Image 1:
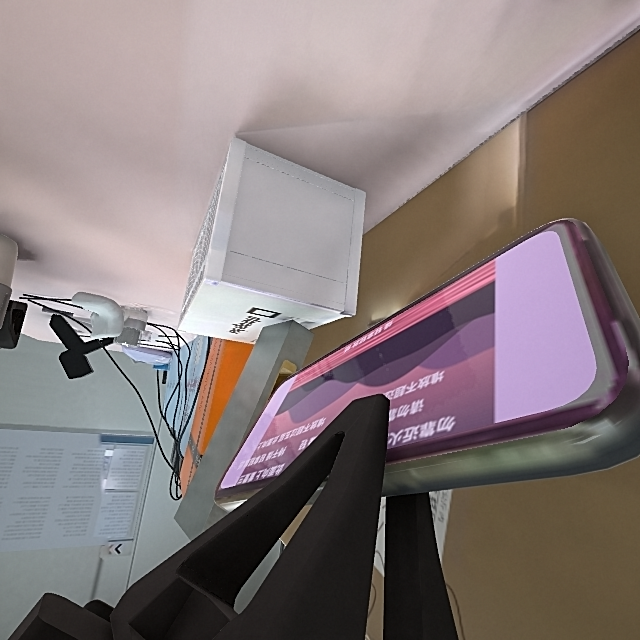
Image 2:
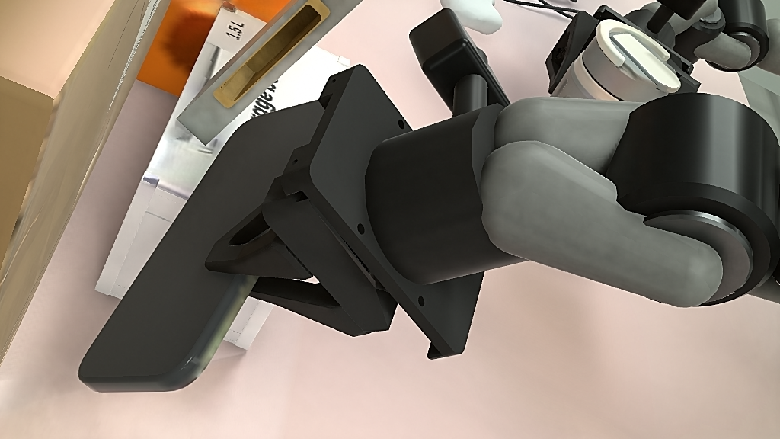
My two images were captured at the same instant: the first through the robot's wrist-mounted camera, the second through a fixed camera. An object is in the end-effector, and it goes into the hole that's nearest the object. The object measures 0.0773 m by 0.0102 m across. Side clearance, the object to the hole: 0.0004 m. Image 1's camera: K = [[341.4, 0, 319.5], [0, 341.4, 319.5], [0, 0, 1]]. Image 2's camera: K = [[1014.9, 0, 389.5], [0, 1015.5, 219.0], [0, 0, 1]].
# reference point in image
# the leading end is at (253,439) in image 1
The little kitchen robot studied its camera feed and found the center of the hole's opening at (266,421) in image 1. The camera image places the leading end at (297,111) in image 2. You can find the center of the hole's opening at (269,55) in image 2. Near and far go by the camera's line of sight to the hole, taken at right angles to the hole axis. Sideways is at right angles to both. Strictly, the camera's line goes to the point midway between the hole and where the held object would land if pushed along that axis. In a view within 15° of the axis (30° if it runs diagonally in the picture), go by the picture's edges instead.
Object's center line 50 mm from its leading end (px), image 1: (306,417)
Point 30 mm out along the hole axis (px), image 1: (289,426)
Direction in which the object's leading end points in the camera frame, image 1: [-0.59, 0.43, 0.68]
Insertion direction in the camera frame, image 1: [-0.59, 0.13, 0.80]
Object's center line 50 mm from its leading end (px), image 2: (252,183)
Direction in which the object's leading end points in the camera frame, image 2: [0.37, -0.74, 0.57]
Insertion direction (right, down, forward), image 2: [0.24, -0.55, 0.80]
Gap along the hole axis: 43.5 mm
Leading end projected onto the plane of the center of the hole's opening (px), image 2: (322,73)
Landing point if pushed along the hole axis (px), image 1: (224,429)

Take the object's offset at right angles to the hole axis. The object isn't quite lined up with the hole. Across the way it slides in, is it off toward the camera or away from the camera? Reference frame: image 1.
toward

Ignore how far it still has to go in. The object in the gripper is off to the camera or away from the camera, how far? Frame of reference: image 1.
To the camera, 28.1 mm.

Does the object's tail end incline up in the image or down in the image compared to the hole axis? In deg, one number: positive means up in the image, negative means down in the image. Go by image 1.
18

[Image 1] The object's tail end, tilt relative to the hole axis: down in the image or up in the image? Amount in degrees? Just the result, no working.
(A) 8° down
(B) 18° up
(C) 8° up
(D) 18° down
B

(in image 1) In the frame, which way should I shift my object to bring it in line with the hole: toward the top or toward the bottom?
top

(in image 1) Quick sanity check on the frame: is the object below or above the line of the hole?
Below

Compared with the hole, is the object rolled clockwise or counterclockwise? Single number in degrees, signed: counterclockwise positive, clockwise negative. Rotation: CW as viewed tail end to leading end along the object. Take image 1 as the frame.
-16

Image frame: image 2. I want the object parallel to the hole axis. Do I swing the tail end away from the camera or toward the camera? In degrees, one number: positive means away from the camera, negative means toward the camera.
-18

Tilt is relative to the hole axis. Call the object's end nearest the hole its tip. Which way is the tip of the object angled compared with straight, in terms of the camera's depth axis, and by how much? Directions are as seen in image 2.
Toward the camera, 18°
